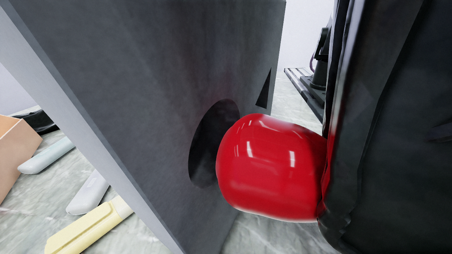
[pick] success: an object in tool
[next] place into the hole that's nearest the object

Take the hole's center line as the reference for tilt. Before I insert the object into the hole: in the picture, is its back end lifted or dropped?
Lifted
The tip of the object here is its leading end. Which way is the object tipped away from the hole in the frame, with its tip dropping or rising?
dropping
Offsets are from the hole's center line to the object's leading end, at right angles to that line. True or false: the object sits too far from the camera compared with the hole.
True
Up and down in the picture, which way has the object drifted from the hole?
Down
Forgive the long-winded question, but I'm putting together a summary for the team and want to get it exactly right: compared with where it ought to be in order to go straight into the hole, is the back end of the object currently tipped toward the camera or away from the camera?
Toward
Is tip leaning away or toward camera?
away
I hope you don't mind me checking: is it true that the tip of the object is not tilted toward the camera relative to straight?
Yes
